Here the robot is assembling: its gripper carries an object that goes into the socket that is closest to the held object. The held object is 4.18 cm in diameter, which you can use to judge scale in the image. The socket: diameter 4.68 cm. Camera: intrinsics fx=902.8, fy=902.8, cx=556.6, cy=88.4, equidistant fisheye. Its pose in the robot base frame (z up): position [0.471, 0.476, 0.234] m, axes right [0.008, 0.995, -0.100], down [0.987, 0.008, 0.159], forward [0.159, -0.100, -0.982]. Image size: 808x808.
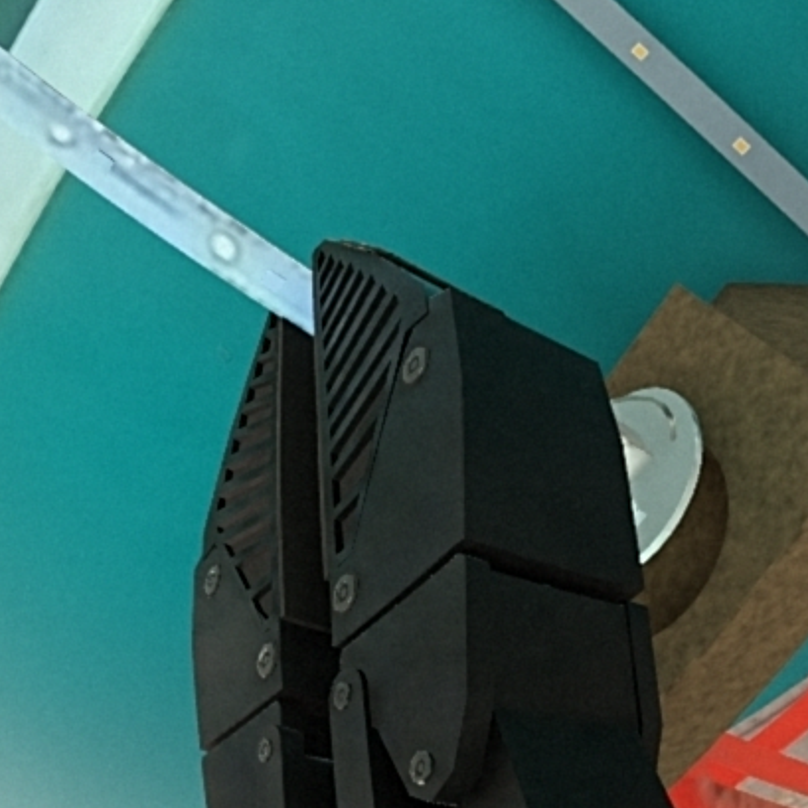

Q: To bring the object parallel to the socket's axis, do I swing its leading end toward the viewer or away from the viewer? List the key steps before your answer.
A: Leading end at x=622, y=486
50 mm back along its center line: x=412, y=363
If it were straight, that would be at x=416, y=380
The difference has a component of 13.1 px away from the viewer
At about 2.6 px/mm, that's 13.1 / 2.6 = 5.0 mm
Its tail end leans asin(5.0 / 50) = 6° that way, so its leading end points toward the viewer
Answer: away
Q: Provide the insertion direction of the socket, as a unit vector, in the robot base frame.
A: [0.63, 0.68, -0.37]
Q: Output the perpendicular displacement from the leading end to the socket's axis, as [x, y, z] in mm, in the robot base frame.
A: [5.9, -3.2, 4.2]
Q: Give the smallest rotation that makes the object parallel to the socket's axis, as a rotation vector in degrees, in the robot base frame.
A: [-5, 4, -1]
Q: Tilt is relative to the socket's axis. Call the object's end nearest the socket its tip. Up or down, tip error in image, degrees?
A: Down 3°
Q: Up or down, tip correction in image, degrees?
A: Up 3°
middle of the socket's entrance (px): x=633, y=535
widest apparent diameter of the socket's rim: 231 px
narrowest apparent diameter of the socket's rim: 158 px
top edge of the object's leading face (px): x=672, y=393
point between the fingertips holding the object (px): x=362, y=311
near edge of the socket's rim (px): x=713, y=571
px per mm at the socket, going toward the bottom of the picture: 4.9
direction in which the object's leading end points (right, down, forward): [0.75, 0.60, 0.29]
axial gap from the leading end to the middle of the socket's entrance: 8.3 mm
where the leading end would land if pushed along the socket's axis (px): x=651, y=500
